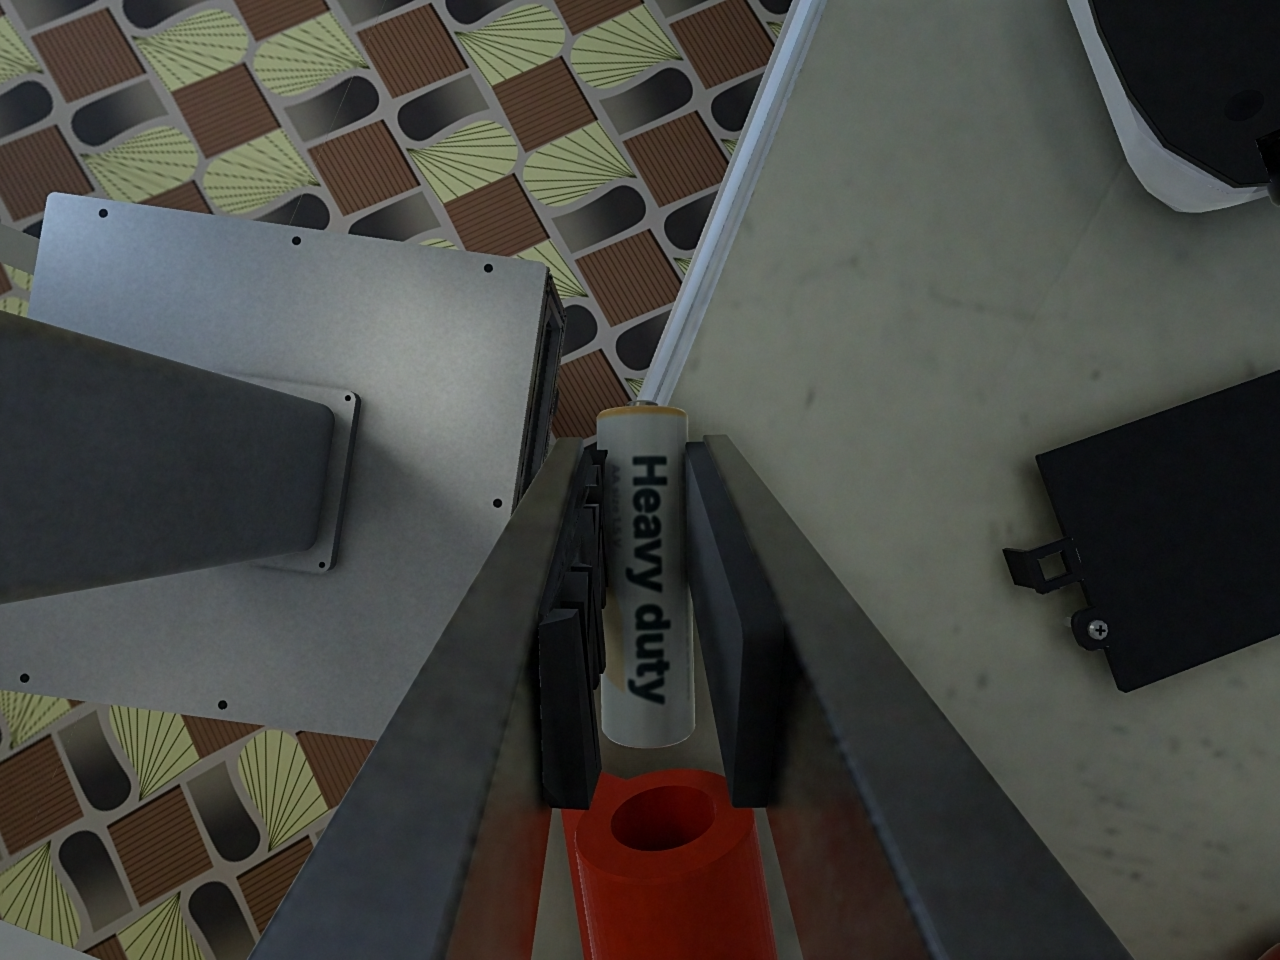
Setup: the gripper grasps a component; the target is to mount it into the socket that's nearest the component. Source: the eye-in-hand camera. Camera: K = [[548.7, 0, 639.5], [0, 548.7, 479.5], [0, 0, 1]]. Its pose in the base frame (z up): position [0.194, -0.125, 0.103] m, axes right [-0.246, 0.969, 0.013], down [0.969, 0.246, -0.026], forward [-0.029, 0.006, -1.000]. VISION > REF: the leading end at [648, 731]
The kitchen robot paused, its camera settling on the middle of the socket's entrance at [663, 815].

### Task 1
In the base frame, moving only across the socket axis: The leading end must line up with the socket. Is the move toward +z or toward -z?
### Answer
+z
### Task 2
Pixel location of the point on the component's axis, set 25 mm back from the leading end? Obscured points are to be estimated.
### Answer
[645, 566]
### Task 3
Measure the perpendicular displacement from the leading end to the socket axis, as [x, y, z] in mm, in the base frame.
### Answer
[-0.1, 0.3, 2.7]
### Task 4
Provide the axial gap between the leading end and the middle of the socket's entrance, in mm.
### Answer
11 mm
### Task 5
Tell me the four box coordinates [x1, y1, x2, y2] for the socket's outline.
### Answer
[610, 785, 716, 851]
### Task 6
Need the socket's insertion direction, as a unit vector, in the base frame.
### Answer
[0.92, 0.40, 0.00]
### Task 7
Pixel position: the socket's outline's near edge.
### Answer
[668, 849]
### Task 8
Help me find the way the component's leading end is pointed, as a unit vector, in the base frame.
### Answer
[0.96, 0.27, 0.02]
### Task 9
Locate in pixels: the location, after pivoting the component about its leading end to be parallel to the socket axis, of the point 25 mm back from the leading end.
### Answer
[622, 568]
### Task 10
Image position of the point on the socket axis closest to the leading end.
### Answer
[650, 738]
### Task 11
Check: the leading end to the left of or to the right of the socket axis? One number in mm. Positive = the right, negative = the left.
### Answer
0
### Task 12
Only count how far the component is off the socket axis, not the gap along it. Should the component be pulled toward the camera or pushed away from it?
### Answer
pulled
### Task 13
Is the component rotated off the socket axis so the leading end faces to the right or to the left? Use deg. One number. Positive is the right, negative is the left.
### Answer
-8
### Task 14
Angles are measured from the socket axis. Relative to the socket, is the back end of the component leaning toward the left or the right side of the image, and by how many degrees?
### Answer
Toward the right side, 8 degrees
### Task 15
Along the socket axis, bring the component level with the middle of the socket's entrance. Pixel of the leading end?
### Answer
[660, 805]
